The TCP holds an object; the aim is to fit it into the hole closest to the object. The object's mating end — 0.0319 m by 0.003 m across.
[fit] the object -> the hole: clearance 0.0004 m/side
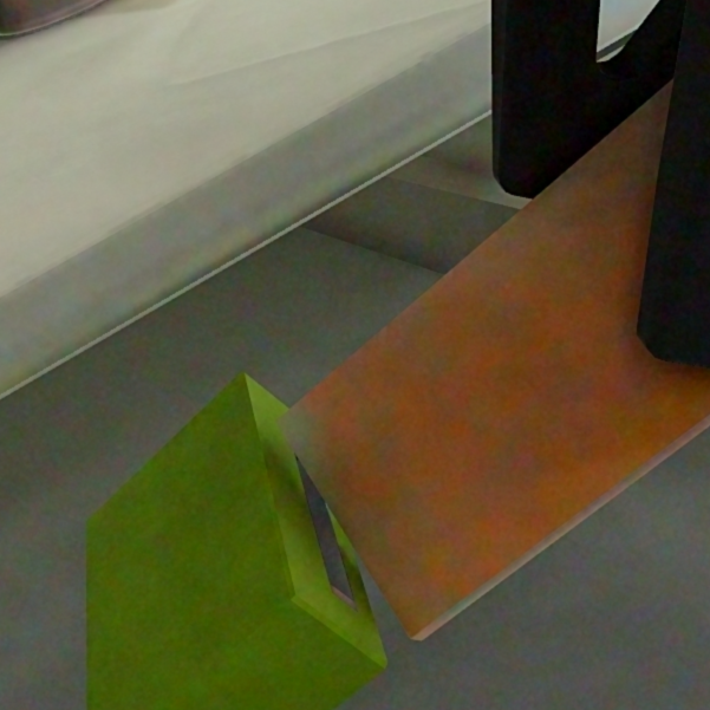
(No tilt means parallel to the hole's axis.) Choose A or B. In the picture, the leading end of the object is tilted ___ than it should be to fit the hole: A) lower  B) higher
B
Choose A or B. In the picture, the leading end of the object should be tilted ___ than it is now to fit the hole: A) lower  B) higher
A
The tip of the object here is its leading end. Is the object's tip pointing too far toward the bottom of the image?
No
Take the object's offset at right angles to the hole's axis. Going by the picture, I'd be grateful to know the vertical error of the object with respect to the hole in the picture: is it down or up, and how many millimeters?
Down, 3.4 mm
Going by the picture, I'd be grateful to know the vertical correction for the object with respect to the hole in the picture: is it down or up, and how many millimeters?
Up, 3.4 mm
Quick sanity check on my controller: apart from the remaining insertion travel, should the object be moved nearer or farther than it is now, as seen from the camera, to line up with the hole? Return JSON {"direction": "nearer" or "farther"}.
{"direction": "farther"}
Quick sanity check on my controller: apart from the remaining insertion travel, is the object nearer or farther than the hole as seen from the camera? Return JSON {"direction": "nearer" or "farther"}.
{"direction": "nearer"}
